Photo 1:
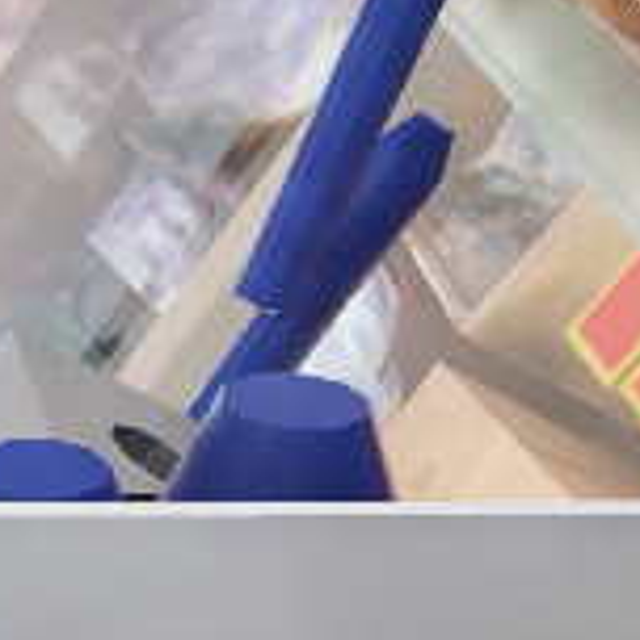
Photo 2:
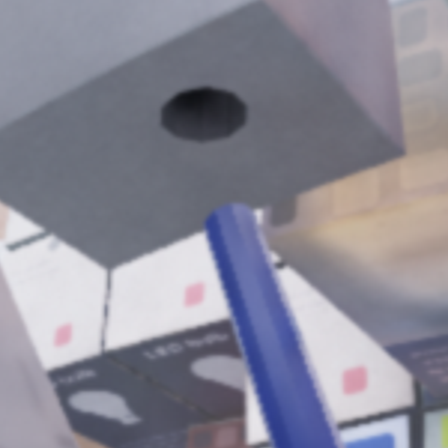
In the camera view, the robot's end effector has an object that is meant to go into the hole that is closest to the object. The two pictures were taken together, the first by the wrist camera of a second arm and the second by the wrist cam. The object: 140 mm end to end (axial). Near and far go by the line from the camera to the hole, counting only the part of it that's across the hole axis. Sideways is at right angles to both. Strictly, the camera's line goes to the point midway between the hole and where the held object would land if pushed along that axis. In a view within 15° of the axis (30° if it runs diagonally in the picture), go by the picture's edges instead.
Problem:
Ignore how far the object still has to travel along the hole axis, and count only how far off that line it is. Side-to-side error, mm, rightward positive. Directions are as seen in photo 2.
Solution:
4 mm
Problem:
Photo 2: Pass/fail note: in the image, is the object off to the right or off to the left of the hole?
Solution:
Off to the right
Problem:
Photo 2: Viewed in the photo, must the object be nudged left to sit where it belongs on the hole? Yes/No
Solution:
Yes
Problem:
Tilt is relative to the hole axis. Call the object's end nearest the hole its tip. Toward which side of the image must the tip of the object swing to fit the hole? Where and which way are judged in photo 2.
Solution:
Right
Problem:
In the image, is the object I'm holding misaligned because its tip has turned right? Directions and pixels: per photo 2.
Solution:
No
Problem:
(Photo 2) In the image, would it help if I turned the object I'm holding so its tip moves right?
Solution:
Yes
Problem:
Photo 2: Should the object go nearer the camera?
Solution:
No
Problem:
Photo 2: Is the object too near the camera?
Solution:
Yes
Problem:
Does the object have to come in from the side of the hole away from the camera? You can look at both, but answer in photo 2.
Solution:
No
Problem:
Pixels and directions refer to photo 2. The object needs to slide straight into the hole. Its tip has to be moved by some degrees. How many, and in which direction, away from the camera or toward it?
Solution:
12.7 degrees, toward the camera.
